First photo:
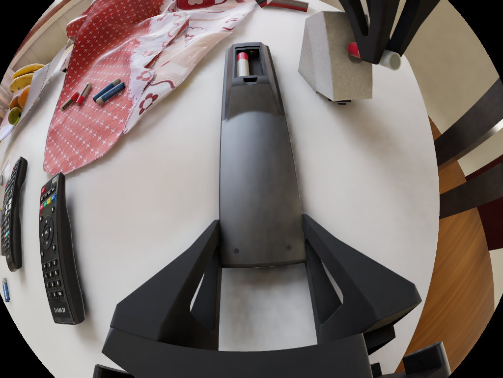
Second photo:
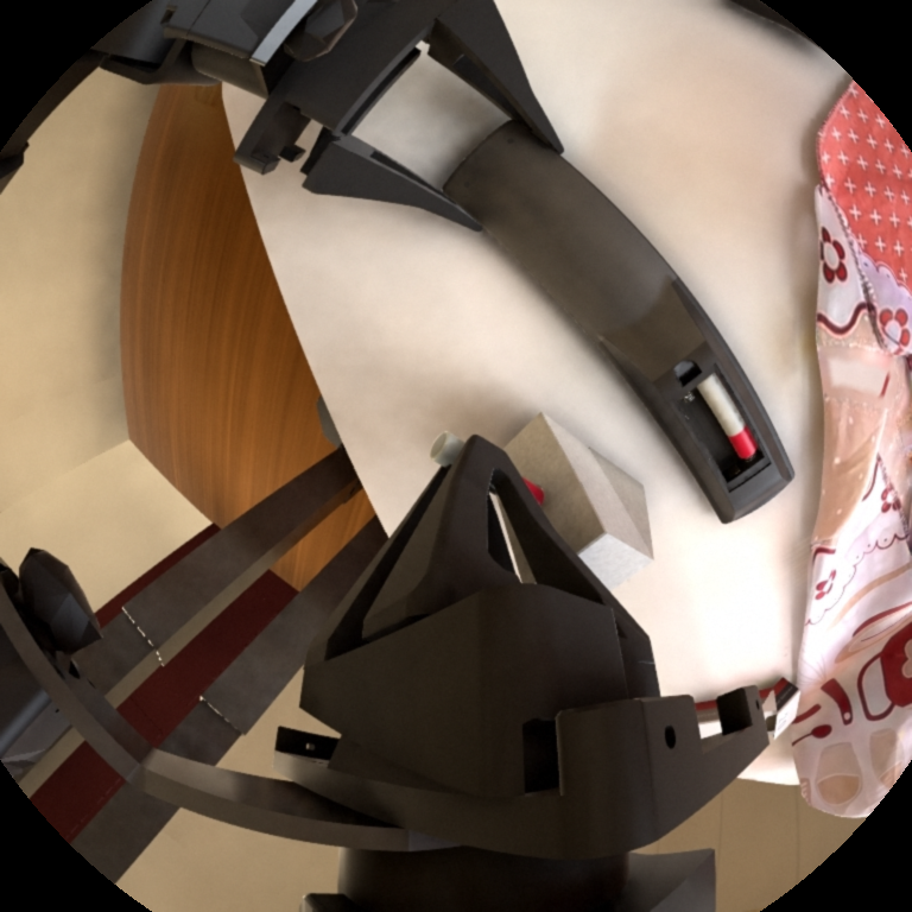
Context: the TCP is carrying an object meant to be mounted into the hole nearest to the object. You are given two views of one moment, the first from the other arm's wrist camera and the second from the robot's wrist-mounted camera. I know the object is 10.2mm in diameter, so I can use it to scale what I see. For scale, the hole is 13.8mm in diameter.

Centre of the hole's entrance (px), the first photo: (356, 54)
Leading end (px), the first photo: (352, 48)
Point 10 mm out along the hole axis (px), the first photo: (363, 55)
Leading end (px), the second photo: (536, 502)
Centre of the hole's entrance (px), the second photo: (529, 499)
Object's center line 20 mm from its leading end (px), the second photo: (496, 478)
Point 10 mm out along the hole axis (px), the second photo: (511, 489)
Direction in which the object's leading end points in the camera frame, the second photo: [0.79, 0.46, 0.40]
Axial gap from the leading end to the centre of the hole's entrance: 0.9 mm
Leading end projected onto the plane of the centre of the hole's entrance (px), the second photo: (538, 503)
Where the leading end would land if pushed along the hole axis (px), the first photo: (352, 48)
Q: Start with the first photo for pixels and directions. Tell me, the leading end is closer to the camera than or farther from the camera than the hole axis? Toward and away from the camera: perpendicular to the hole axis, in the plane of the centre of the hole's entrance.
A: Closer
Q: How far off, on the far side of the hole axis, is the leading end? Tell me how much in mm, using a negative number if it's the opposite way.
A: -3.2
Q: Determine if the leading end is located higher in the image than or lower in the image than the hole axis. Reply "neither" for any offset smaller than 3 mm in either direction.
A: Higher
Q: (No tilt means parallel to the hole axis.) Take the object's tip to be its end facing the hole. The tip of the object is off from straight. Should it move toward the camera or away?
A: away
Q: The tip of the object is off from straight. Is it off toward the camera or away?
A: toward
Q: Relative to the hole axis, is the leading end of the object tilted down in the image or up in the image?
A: Up
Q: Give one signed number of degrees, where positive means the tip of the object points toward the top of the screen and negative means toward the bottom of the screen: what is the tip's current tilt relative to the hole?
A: 5
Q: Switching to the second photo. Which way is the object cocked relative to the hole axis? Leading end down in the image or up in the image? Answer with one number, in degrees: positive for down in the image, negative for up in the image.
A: +1
